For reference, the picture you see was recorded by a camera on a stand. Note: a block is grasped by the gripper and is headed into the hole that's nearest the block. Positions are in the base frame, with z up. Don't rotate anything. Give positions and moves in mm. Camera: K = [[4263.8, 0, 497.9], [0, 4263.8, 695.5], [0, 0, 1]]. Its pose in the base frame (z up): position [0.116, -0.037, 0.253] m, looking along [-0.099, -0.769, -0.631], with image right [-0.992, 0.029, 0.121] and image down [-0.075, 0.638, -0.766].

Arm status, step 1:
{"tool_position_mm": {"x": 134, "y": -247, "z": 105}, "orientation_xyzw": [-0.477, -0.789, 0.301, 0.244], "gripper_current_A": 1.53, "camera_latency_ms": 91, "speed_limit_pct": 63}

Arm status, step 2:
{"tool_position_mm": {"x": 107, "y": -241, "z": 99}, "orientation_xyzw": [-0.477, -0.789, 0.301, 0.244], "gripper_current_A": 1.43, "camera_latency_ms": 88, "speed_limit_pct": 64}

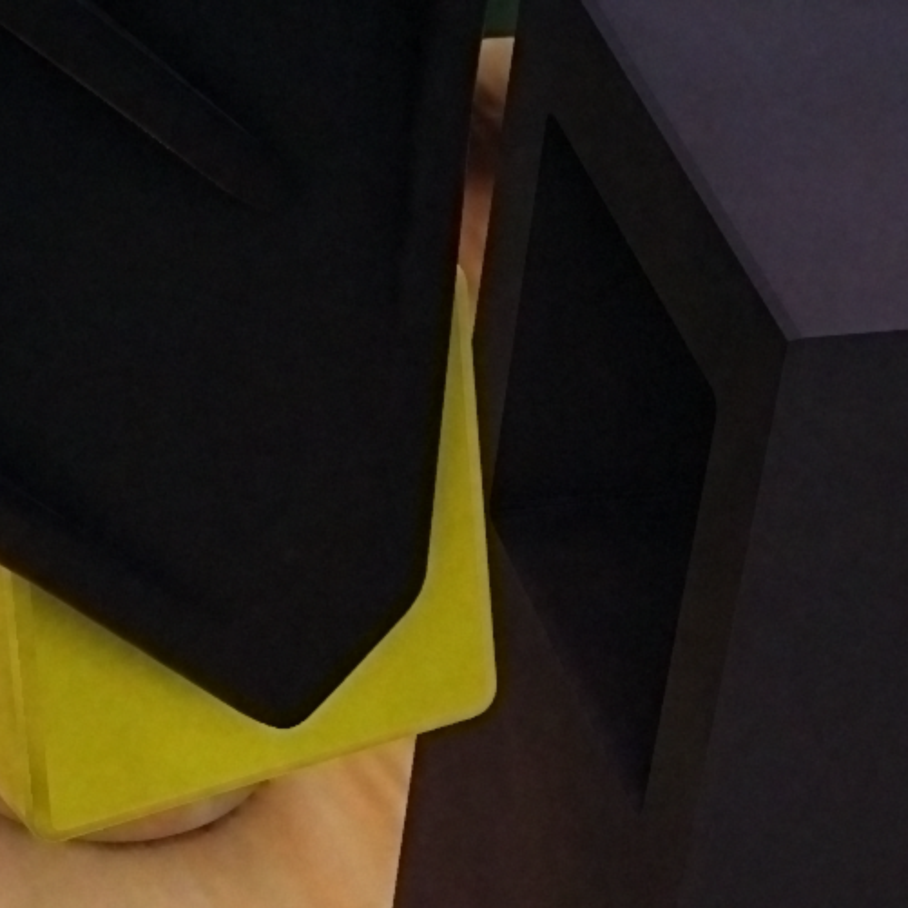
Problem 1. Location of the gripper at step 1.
{"x": 134, "y": -247, "z": 105}

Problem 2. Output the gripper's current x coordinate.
107 mm
